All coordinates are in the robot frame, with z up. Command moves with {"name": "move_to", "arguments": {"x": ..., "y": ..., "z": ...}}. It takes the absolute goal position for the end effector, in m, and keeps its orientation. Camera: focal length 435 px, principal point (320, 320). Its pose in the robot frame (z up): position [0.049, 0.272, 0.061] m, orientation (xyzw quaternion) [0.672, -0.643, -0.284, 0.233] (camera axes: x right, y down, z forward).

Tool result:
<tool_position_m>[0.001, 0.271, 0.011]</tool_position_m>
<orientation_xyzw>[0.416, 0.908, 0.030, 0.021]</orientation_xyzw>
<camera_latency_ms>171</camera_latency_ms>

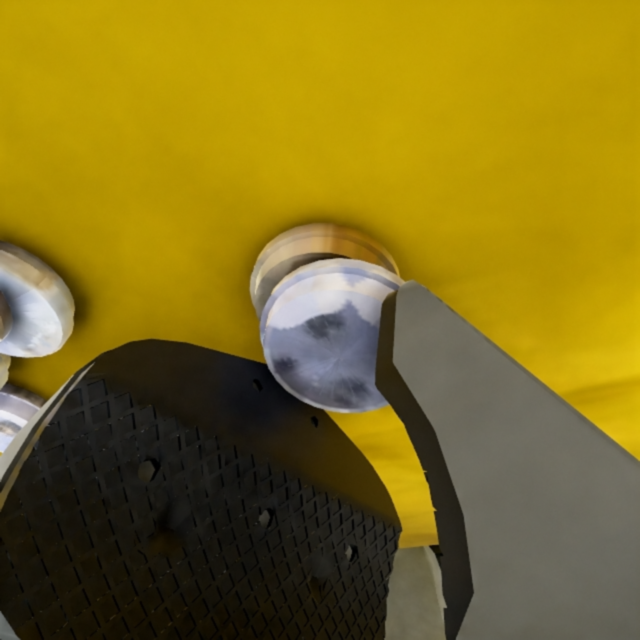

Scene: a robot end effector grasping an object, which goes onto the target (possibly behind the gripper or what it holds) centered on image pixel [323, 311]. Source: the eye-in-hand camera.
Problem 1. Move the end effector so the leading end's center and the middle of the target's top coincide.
{"name": "move_to", "arguments": {"x": 0.001, "y": 0.275, "z": 0.006}}
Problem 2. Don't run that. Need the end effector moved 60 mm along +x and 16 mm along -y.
{"name": "move_to", "arguments": {"x": 0.061, "y": 0.255, "z": 0.011}}
